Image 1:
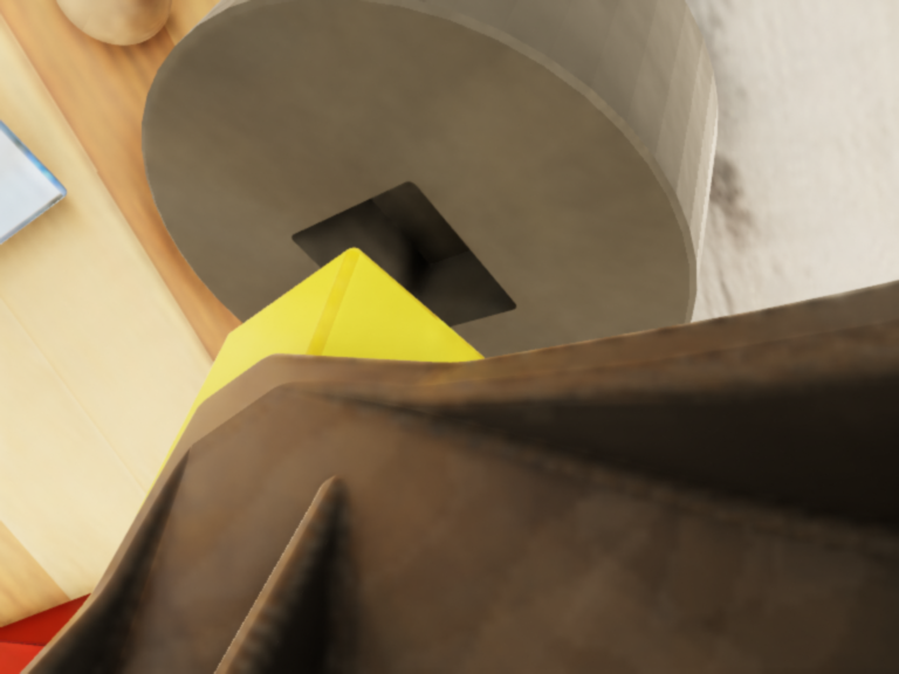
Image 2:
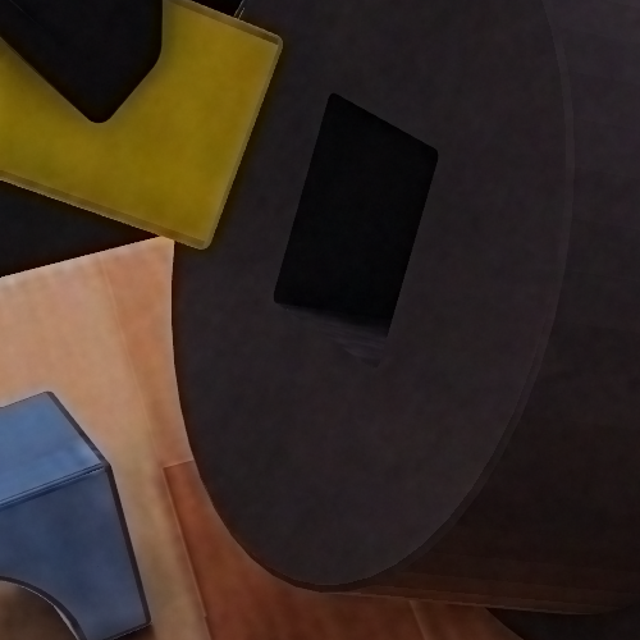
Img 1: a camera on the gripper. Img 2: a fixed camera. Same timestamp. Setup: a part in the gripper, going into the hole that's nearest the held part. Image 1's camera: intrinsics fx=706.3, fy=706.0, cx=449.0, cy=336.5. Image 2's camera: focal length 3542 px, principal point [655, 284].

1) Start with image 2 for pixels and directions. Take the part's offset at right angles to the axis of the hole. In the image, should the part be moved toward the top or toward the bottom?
Bottom
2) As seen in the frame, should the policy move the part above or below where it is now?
Below
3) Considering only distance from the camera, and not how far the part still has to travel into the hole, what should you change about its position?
Move it closer to the camera
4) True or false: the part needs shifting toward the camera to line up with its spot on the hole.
True
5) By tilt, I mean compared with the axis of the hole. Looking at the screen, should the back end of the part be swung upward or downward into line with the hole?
downward
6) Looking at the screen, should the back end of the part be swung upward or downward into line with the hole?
downward
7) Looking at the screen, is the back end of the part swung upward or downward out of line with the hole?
upward
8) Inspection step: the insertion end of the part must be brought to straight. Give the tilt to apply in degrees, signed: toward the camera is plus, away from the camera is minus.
3°
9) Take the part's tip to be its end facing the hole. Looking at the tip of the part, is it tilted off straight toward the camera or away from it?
Away
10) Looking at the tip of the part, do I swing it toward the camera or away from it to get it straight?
Toward
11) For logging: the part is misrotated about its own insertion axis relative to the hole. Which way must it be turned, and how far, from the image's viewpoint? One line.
clockwise 6 degrees
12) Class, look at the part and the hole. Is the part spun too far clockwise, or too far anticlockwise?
anticlockwise
